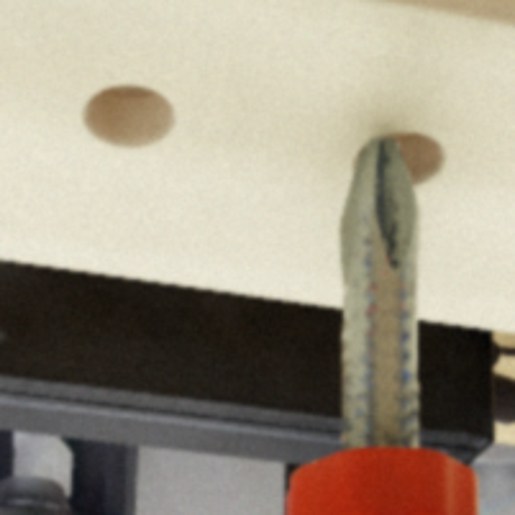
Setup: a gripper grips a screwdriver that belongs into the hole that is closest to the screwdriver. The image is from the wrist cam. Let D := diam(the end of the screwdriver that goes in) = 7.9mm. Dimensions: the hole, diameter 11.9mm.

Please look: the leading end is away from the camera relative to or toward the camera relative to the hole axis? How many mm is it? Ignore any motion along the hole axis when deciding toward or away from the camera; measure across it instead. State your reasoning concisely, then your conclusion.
Leading end at (379, 144), hole at (398, 162)
Gap along the axis ≈ 1.1 mm
Pushed straight in, it lands at (379, 137)
Its miss has a component of 26.5 px toward the camera
Scale that way ≈ 4.42 px/mm
Offset = 26.5 / 4.42 = 6.0 mm
So: 6.0 mm toward
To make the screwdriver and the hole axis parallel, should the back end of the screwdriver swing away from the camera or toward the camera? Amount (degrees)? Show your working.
If it were straight, the screwdriver would be seen about 54° from end-on
It's seen about 53° from end-on
Its back end leans 54 - 53 = 1° toward the camera, so its leading end points away from the camera
So: 1° away
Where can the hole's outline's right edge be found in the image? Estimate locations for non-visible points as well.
(442, 158)
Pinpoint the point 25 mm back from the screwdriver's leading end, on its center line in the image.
(380, 302)
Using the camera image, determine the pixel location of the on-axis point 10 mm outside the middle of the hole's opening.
(399, 223)
